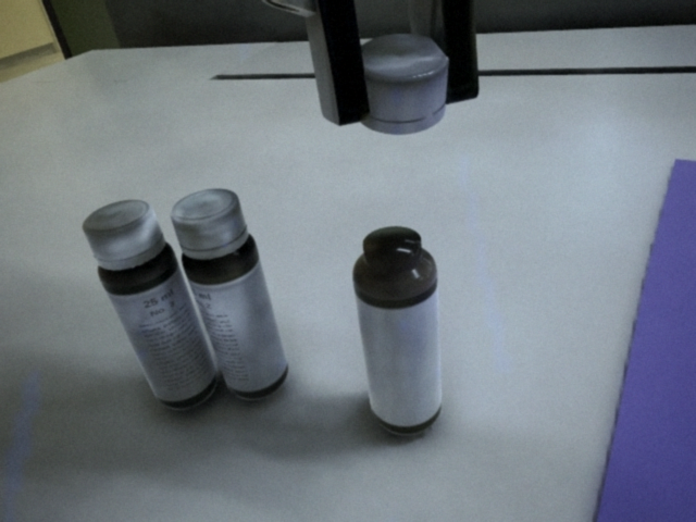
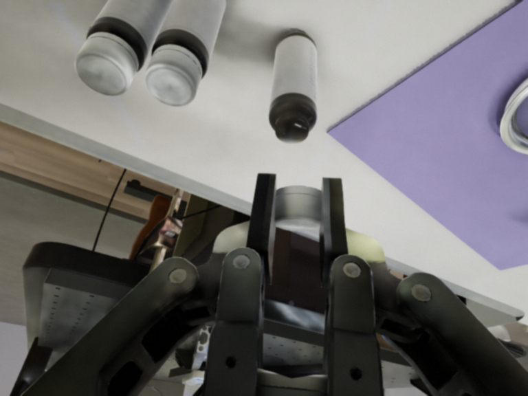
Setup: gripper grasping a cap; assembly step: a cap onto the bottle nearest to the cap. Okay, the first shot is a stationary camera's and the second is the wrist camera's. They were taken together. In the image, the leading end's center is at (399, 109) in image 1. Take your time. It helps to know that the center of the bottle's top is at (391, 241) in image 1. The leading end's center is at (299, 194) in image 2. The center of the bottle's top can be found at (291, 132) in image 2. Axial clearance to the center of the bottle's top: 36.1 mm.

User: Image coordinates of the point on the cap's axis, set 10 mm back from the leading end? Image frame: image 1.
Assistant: (400, 69)
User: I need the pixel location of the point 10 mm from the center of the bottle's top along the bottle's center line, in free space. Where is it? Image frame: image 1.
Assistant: (389, 209)
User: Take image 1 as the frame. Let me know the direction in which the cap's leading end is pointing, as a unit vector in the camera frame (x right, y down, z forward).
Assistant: [0.06, 0.66, 0.75]
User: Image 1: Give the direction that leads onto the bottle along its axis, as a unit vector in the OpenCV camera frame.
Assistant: [0.12, 0.82, 0.56]
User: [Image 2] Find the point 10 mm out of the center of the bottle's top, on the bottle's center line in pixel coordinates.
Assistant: (290, 147)
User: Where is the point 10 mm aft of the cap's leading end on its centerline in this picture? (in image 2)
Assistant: (298, 217)
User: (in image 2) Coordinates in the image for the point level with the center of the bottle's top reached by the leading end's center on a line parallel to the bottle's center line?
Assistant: (301, 133)
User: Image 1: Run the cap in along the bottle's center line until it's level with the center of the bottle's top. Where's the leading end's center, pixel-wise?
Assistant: (408, 238)
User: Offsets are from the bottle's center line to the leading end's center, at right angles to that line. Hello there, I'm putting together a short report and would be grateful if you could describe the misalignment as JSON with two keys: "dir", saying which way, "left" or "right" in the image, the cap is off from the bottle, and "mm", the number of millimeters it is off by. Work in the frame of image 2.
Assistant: {"dir": "right", "mm": 5}
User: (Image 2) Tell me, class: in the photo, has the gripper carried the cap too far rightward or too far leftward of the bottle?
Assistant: It has carried it too far rightward.
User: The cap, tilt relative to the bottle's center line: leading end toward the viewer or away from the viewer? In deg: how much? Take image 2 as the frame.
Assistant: toward, 14.8 degrees
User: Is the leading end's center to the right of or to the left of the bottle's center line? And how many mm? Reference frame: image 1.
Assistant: right, 5 mm
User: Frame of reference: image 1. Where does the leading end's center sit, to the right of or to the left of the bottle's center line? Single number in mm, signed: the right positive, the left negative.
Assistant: 5
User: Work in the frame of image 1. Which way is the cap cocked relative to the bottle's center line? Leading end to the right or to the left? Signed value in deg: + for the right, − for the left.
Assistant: -3.5
